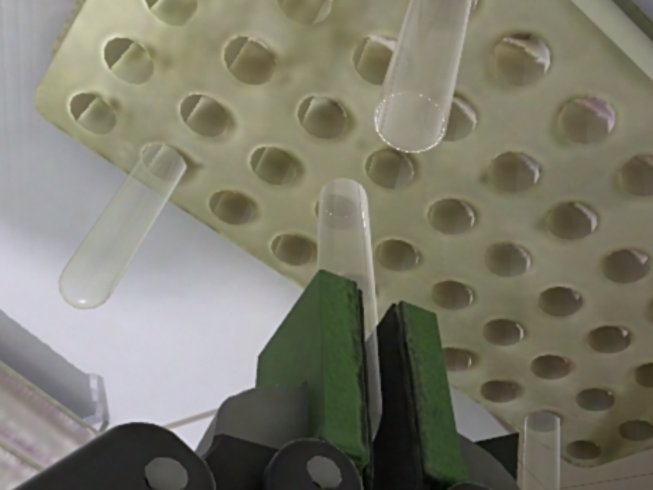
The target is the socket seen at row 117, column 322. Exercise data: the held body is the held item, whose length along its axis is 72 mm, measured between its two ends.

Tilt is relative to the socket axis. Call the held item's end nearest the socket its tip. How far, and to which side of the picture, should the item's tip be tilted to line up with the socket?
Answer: 10° to the right
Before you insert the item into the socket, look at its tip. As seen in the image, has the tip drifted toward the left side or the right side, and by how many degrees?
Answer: The left side, 10 degrees
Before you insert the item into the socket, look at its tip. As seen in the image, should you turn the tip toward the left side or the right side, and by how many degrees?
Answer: The right side, 10 degrees
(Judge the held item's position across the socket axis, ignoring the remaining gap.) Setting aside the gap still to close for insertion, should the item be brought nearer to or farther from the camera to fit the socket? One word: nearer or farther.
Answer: nearer
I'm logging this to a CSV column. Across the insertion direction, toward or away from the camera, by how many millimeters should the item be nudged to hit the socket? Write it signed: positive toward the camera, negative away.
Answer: 7.7
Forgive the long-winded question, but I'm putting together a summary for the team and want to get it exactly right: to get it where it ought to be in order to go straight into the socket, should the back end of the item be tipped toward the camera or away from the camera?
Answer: Away
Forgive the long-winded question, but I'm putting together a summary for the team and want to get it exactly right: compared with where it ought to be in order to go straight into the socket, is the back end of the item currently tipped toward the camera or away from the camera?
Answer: Toward
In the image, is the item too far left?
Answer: No
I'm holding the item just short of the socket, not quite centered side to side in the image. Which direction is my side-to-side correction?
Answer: Leftward.
